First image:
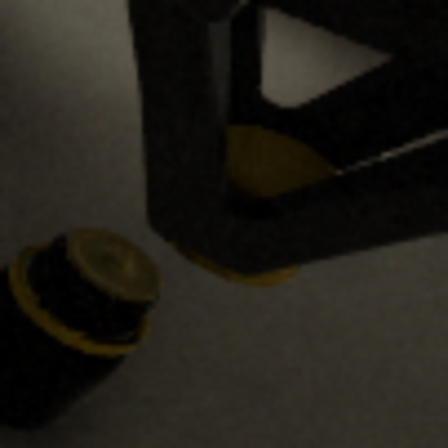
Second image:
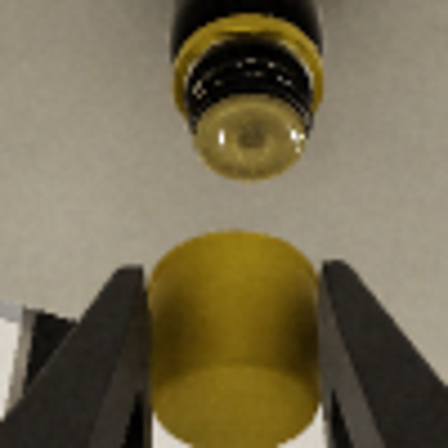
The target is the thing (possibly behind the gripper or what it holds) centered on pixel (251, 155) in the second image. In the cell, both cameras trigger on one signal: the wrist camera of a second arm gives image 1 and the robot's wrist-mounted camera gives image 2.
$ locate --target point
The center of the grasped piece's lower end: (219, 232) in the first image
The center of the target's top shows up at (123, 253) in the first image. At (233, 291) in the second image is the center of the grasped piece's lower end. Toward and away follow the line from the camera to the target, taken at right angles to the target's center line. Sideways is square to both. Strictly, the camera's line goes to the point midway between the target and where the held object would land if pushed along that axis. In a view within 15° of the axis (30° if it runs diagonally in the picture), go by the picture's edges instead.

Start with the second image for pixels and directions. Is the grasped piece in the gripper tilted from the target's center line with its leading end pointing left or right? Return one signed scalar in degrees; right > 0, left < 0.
0.1
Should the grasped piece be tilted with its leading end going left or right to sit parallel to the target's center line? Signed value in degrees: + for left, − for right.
0.1
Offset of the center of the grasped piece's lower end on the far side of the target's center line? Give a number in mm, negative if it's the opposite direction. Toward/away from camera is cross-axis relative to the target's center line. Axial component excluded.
6.6
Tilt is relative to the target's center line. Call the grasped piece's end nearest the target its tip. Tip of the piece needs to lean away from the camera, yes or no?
No
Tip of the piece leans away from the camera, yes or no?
Yes
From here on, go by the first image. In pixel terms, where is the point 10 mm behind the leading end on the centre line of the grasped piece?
(250, 199)
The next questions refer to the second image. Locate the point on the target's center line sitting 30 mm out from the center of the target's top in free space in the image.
(259, 328)
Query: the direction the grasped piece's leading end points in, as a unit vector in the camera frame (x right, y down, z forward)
[-0.03, -0.49, 0.87]
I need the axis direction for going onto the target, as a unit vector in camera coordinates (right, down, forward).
[-0.03, -0.53, 0.85]
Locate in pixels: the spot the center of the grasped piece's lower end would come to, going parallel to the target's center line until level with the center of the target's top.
(231, 191)
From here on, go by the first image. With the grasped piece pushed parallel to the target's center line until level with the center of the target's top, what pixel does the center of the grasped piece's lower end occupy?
(159, 286)
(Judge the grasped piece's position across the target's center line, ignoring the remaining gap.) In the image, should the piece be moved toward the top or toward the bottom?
Top
